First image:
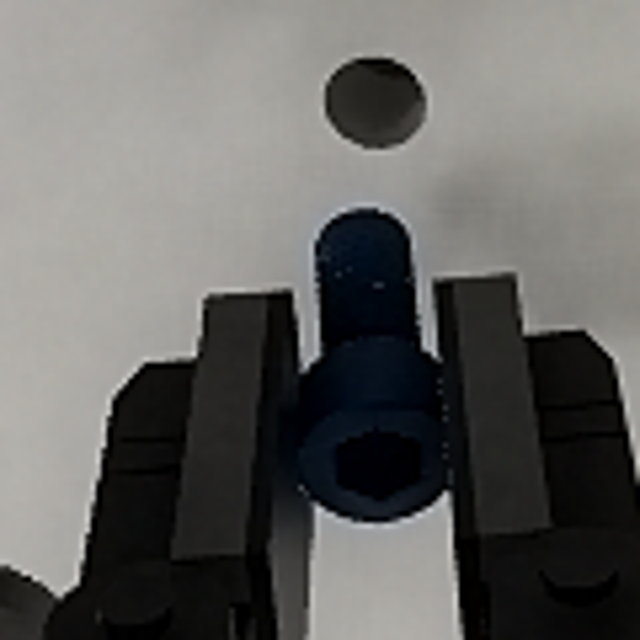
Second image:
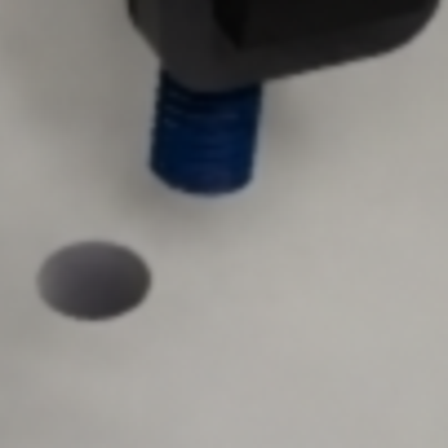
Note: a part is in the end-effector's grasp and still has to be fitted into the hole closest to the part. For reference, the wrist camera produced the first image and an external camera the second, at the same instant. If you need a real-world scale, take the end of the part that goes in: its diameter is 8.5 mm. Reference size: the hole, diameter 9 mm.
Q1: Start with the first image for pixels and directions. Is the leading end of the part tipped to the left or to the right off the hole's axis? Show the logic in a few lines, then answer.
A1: Leading end at [362, 243]
20 mm back along its center line: [372, 392]
If it were straight, that would be at [330, 369]
The difference has a component of 46.9 px to the right
At about 12.45 px/mm, that's 46.9 / 12.45 = 3.8 mm
Its rear end leans asin(3.8 / 20) = 11° that way, so its leading end points to the left
Final answer: Left
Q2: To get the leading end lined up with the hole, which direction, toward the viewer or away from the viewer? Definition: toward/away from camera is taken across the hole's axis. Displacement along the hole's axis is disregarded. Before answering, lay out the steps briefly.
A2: The first image: leading end at [362, 243], hole at [375, 103]
The second image: leading end at [200, 170], hole at [93, 278]
Let g be the gap along the axis, d the offset away from the first image's camera, and s the offset to the right in the first image
s ≈ 2.0 mm
In the first image it looks 12.0 mm out along the axis: 0.48 g + 0.88 d - 0.01 s = 12.0
In the second image it looks 8.4 mm out along the axis: 0.72 g + 0.02 d + 0.69 s = 8.4
Solving: g = 9.5 mm, d = 8.5 mm
Final answer: Toward
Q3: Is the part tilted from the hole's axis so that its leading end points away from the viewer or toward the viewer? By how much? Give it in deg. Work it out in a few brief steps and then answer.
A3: Leading end at [362, 243]
20 mm back along its center line: [372, 392]
If it were straight, that would be at [330, 369]
The difference has a component of 15.2 px away from the viewer
At about 10.34 px/mm, that's 15.2 / 10.34 = 1.5 mm
Its rear end leans asin(1.5 / 20) = 4° that way, so its leading end points toward the viewer
Final answer: 4° toward
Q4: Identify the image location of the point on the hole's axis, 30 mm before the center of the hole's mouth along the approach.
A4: [327, 279]
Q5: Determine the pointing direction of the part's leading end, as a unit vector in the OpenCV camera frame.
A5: [-0.12, -0.55, 0.83]
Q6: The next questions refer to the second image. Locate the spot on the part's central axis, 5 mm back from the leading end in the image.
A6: [205, 116]
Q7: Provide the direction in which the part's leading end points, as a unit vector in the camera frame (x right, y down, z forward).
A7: [-0.09, 0.88, 0.47]
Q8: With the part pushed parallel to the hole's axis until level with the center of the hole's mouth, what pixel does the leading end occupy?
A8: [198, 257]
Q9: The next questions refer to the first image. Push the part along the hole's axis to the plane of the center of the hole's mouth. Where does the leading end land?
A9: [376, 189]
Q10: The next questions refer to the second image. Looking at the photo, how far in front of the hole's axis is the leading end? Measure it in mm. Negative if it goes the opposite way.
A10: -2.6
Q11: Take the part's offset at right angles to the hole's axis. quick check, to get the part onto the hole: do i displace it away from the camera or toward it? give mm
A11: toward the camera, 2.6 mm
